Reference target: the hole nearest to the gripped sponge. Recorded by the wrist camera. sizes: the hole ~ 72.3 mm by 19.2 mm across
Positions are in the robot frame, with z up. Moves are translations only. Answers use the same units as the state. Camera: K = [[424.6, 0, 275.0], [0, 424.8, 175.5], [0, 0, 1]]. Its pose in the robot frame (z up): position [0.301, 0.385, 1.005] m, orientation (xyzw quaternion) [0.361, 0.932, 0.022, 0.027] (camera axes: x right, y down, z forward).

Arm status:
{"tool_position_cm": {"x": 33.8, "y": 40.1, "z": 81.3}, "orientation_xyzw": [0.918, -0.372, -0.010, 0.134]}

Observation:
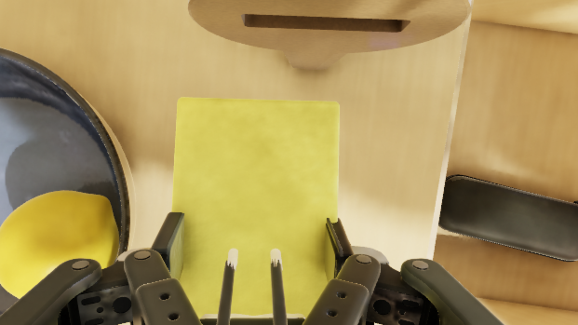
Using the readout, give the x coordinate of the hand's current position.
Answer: 33.8
